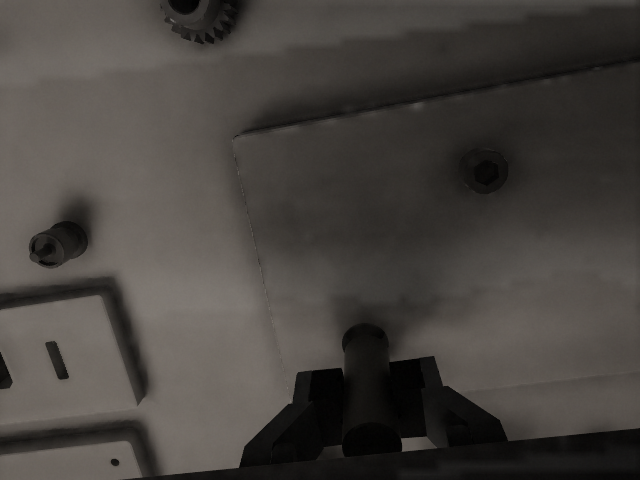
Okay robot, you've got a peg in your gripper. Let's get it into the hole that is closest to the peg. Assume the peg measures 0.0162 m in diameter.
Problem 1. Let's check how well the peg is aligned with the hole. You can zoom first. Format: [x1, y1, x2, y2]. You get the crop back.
[240, 270, 450, 480]
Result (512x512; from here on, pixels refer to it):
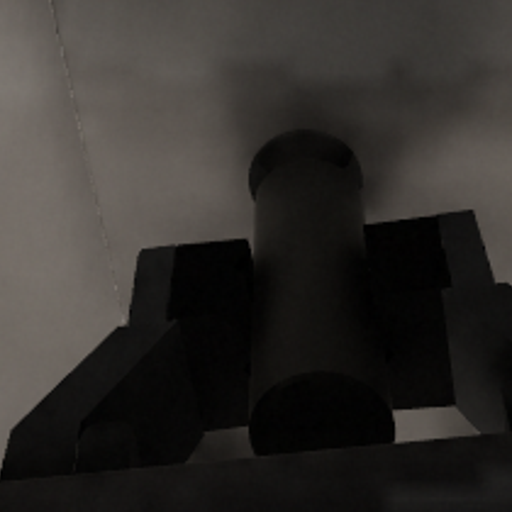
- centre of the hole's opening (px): (305, 180)
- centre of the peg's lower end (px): (308, 205)
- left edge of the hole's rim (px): (248, 182)
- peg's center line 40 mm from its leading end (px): (318, 382)
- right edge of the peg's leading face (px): (363, 203)
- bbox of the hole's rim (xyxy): [249, 130, 362, 229]
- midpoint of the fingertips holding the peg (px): (311, 264)
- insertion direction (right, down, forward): [0.06, -0.29, 0.95]
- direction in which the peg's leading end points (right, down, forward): [0.06, -0.30, 0.95]
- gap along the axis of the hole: 1 mm
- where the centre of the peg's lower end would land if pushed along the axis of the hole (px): (308, 202)
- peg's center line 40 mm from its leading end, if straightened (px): (318, 380)
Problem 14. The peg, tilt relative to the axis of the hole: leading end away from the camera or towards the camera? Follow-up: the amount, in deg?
towards, 0.4 degrees
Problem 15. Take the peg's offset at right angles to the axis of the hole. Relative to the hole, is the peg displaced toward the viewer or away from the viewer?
Away from the viewer
